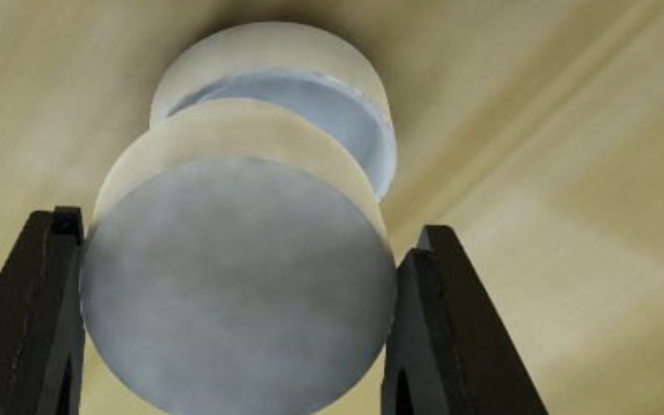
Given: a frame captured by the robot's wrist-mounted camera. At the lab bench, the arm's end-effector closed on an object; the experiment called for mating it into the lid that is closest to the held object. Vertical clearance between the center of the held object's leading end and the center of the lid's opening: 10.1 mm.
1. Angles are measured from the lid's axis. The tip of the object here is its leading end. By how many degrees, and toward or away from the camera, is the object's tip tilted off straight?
20 degrees, away from the camera.

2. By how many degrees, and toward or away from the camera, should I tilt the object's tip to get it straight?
20 degrees, toward the camera.

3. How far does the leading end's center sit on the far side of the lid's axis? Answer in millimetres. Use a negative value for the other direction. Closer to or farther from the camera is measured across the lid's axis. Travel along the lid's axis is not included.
-3

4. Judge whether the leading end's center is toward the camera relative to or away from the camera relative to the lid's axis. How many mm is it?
toward, 3 mm
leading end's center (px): (235, 204)
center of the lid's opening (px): (270, 167)
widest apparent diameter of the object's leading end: 228 px
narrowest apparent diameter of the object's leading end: 204 px
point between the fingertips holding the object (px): (236, 253)
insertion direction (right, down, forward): [0.06, -0.66, 0.75]
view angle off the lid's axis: 43°
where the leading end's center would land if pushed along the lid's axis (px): (233, 151)
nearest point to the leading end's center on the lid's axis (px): (274, 220)
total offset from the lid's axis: 6 mm
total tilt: 20°
